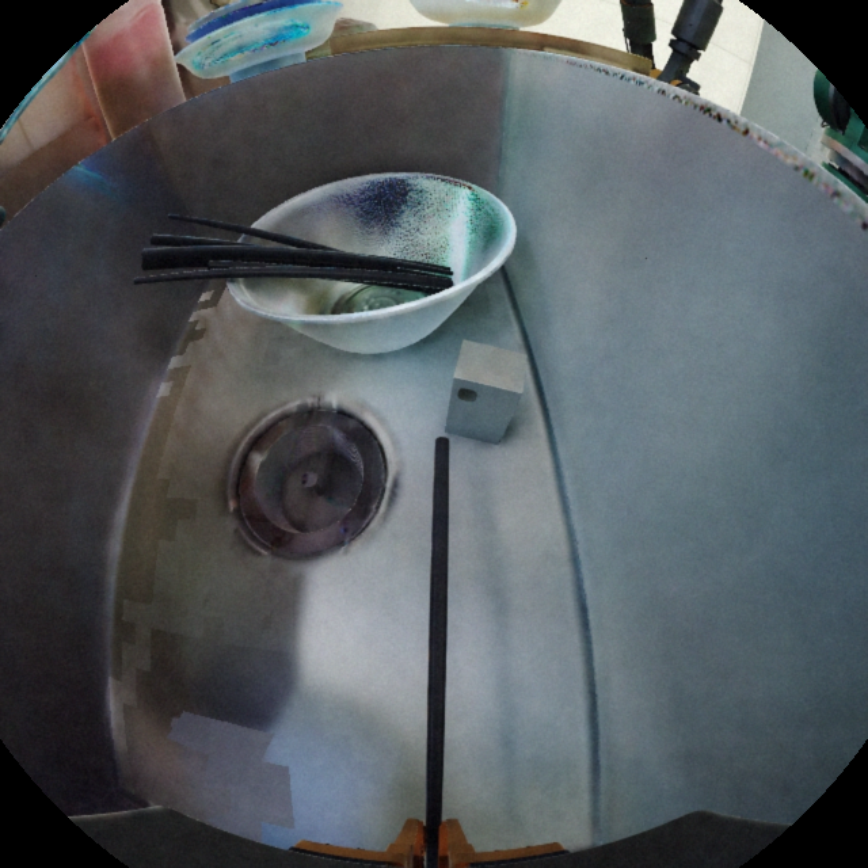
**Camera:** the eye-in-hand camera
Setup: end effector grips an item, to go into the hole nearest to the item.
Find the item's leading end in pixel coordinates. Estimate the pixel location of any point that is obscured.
x=442, y=440

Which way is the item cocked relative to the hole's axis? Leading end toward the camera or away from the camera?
Away

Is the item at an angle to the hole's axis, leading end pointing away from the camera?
Yes

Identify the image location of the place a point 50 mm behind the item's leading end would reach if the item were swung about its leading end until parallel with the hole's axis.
x=417, y=535

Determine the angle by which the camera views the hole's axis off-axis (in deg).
55°

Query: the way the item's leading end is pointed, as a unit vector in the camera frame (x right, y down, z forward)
[0.02, -0.80, 0.60]

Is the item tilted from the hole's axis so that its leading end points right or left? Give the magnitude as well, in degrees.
Left, 11°

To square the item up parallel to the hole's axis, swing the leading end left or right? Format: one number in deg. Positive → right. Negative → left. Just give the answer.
+11

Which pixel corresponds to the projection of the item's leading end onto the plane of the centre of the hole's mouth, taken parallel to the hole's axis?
x=453, y=396

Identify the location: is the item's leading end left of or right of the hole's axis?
Left

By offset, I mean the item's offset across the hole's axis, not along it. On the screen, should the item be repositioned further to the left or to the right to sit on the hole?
It should be repositioned further to the right.

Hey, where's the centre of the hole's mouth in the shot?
x=467, y=395

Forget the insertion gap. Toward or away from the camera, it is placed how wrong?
Too far away from the camera

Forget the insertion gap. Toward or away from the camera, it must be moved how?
Toward the camera

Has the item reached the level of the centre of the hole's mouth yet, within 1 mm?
No

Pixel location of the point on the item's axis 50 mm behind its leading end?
x=440, y=533

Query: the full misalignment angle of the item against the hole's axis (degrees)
14°
